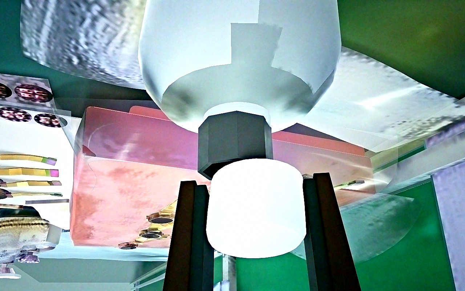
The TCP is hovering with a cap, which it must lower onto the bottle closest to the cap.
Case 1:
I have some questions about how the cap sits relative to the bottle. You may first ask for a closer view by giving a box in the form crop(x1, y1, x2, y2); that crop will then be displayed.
crop(150, 91, 350, 291)
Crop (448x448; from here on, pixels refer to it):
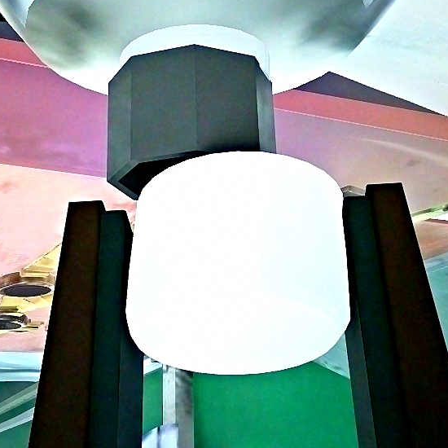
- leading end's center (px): [239, 209]
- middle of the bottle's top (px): [193, 180]
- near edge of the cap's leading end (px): [240, 150]
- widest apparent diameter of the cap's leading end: 207 px
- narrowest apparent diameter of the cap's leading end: 105 px
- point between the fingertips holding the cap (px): [237, 245]
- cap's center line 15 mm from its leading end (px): [243, 312]
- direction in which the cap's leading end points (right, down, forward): [0.00, -0.81, 0.59]
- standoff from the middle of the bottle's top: 4.1 mm
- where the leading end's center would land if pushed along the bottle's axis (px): [238, 180]

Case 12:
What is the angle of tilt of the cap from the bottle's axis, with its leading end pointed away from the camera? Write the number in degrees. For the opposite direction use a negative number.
+14

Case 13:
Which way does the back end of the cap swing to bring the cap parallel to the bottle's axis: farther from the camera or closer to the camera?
farther

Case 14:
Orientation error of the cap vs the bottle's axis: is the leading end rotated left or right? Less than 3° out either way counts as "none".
none

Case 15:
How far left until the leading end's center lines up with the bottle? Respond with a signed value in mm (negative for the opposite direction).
+6.2
